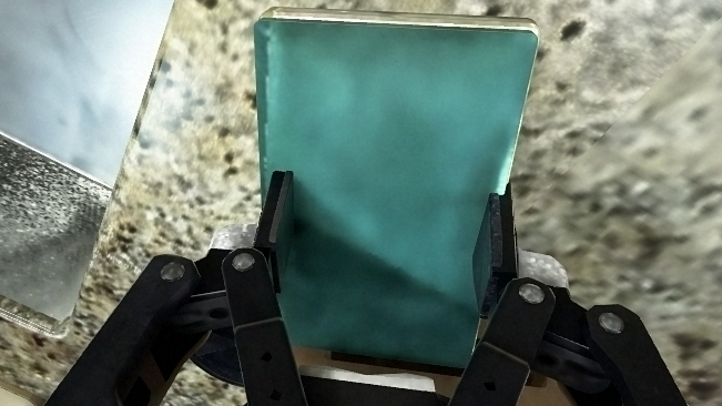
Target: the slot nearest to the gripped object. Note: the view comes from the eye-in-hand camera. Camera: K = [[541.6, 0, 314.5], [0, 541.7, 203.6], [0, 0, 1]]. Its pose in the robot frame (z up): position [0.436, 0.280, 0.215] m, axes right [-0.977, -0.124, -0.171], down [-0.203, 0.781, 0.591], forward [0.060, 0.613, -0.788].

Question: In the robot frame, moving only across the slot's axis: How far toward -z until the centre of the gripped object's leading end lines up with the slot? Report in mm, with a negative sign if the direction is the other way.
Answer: 2.4
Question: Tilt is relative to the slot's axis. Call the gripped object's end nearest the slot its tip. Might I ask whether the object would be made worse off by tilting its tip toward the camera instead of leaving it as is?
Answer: Yes
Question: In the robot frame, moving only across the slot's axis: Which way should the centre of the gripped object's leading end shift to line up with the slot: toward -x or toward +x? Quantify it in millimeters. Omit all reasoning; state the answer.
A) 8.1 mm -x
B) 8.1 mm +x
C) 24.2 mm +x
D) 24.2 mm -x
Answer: D
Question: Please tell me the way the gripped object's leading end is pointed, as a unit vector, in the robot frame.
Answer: [-0.14, 0.98, 0.12]
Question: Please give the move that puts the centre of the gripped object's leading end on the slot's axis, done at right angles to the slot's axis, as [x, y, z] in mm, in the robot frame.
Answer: [-24.2, -3.6, -2.4]
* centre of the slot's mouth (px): (433, 352)
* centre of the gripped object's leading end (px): (368, 344)
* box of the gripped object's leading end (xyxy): [268, 320, 471, 370]
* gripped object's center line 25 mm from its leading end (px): (372, 292)
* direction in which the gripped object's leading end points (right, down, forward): [-0.01, 0.87, 0.50]
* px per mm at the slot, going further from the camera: 2.1
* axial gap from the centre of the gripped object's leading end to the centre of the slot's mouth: 3.0 mm
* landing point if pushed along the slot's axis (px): (368, 349)
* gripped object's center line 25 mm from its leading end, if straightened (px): (371, 297)
